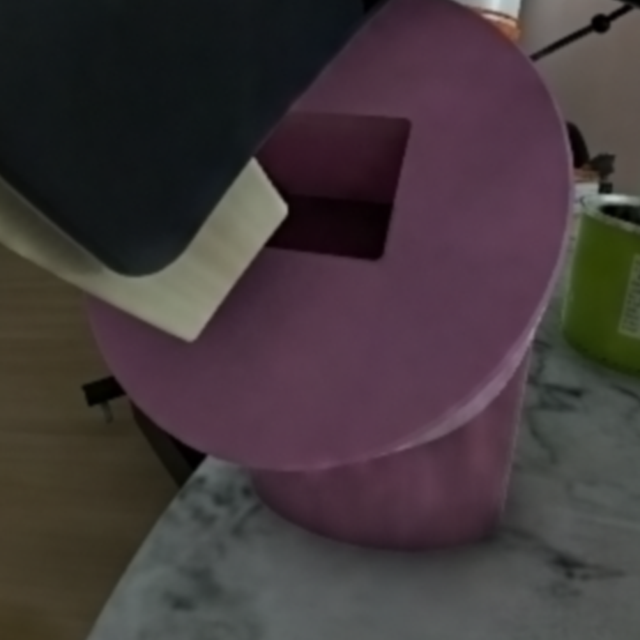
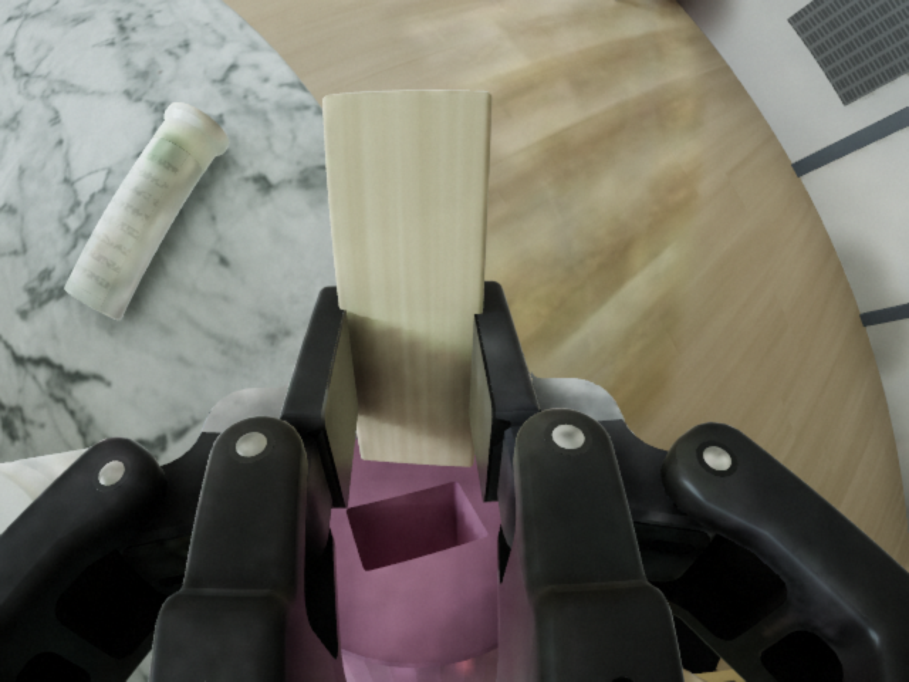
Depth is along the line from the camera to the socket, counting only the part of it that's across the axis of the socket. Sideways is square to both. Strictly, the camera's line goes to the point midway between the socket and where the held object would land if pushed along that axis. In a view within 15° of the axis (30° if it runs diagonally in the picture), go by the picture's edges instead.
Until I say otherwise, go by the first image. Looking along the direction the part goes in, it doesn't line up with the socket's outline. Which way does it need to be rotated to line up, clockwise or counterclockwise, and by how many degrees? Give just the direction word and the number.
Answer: counterclockwise 25
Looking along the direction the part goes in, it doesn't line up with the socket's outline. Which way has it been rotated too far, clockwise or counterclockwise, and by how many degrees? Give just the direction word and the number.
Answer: clockwise 25
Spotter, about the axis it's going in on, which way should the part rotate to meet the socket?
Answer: Counterclockwise
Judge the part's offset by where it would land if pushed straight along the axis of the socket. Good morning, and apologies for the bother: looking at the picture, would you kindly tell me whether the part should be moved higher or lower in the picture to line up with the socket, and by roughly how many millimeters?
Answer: Higher, by 12.9 mm
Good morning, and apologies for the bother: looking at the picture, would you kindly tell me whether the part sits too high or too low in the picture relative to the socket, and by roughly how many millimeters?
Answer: Too low, by 12.9 mm
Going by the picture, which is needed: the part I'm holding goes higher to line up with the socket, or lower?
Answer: higher
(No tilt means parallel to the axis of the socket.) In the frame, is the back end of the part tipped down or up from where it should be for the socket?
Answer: up
